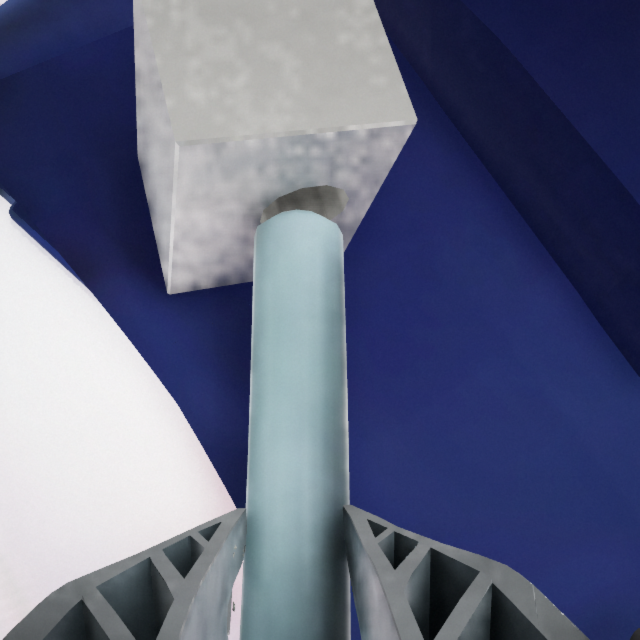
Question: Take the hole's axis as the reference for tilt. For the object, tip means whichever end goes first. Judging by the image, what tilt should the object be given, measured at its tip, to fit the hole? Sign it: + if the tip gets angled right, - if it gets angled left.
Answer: -15°
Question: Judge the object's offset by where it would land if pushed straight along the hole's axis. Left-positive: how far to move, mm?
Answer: -2 mm
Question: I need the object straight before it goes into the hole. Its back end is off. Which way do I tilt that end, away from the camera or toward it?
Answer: Away from the camera.
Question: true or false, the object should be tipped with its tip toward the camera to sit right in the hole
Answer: true
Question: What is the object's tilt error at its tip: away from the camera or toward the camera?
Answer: The tip is off by 6° away from the camera.
